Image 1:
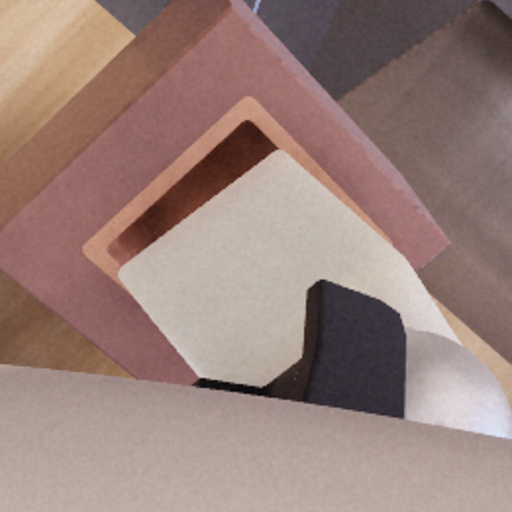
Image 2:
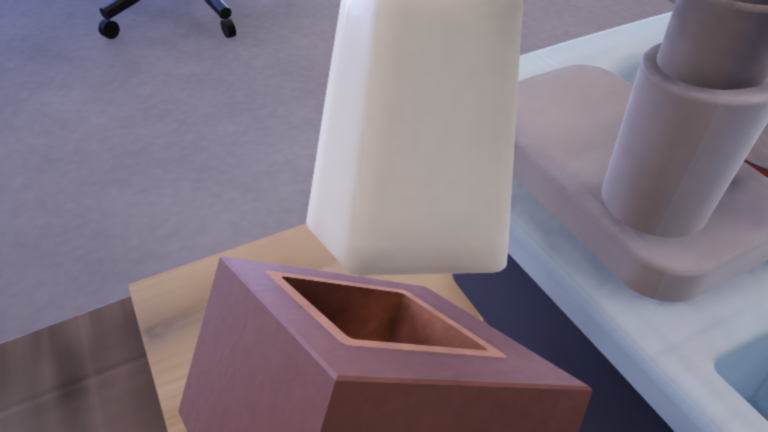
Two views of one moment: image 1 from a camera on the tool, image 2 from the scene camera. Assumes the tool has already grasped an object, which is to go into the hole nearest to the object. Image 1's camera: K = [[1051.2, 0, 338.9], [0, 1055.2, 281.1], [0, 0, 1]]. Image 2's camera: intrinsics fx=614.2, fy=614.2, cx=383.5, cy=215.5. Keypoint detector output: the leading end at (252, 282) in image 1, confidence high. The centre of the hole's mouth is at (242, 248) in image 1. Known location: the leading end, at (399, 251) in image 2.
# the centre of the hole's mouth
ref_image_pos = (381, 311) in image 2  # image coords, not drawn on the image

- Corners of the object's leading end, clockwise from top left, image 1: (113, 269), (277, 144), (378, 293), (230, 411)
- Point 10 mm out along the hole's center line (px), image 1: (248, 270)
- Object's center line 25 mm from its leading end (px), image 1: (296, 327)
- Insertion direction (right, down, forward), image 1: [-0.20, -0.43, 0.88]
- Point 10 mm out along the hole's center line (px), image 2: (393, 271)
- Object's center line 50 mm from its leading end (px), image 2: (425, 23)
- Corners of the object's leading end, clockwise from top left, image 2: (305, 230), (435, 230), (506, 275), (349, 279)
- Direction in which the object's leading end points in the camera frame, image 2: [-0.10, 0.97, 0.22]
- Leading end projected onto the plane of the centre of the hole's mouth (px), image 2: (380, 311)
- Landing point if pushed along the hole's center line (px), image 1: (243, 249)

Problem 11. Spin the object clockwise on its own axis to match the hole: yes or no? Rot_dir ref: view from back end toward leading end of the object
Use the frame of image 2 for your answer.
No

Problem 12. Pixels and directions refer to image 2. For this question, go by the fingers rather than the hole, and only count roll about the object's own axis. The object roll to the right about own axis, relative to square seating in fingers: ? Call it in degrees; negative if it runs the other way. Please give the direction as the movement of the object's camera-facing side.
-18

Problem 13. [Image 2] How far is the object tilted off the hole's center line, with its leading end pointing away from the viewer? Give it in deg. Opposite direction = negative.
7

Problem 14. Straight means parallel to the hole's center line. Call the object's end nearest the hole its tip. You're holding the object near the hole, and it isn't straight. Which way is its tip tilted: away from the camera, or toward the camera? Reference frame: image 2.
away

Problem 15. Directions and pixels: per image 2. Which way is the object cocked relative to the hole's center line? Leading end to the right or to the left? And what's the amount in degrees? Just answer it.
Right, 10°
